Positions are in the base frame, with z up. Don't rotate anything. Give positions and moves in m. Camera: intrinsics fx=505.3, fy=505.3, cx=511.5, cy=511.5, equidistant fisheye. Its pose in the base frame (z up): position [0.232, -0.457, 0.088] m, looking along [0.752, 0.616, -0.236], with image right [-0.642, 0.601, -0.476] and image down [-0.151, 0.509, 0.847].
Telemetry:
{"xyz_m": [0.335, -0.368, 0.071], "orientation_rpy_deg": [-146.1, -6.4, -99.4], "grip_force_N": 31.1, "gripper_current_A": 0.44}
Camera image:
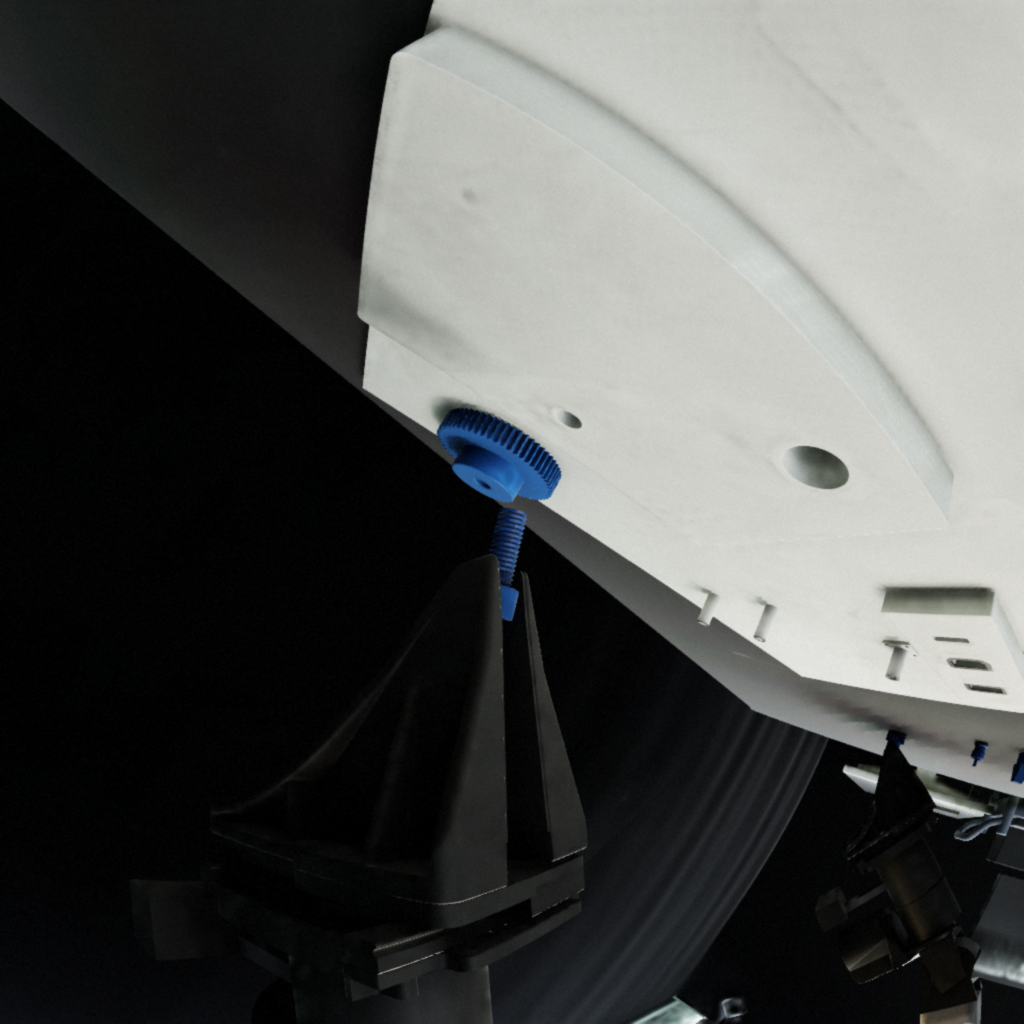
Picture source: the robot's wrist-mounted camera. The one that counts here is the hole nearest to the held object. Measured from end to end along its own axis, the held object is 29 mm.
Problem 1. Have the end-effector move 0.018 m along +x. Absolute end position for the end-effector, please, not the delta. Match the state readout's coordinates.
[0.353, -0.368, 0.071]
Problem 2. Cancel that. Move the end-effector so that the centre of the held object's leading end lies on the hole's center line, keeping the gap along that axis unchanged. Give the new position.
[0.338, -0.364, 0.071]
